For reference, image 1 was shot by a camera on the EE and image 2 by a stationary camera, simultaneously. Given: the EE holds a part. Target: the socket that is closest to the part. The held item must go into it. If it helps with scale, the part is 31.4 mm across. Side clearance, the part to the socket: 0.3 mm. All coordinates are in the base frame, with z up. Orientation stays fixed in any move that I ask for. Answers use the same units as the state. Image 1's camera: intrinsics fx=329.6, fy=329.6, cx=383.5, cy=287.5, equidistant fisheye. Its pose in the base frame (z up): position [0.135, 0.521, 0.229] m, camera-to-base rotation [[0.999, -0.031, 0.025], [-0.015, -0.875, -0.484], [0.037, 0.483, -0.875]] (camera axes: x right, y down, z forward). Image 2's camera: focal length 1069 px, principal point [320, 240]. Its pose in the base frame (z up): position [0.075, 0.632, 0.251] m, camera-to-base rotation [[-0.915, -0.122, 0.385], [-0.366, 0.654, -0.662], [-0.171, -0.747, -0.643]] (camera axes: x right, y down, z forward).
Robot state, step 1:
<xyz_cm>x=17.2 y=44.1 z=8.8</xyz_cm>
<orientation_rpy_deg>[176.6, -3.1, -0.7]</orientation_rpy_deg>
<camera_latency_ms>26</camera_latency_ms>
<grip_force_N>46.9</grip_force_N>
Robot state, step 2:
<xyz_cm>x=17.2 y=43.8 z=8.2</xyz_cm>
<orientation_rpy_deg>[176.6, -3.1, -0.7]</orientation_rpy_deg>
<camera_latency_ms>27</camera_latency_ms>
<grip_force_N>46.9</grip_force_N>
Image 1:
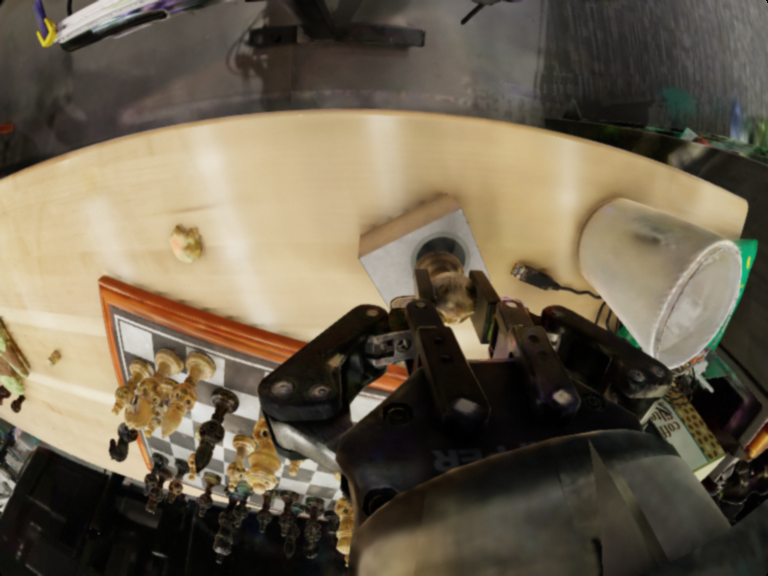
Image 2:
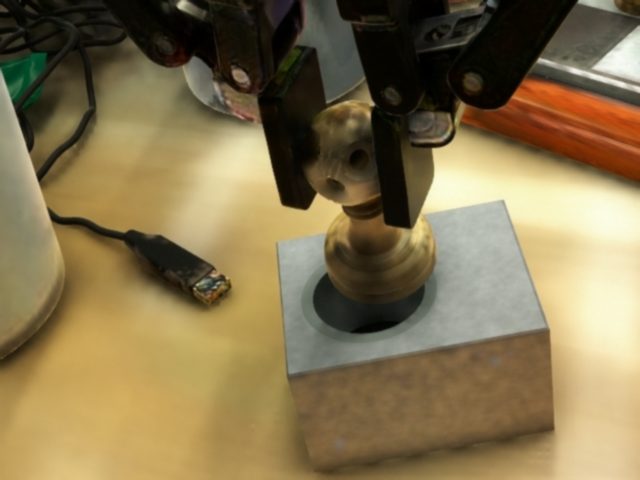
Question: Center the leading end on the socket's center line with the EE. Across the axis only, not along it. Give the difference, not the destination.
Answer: x=0.3 y=0.6 z=0.0
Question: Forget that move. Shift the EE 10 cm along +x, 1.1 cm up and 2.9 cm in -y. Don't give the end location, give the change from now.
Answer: x=10.0 y=-2.9 z=1.1
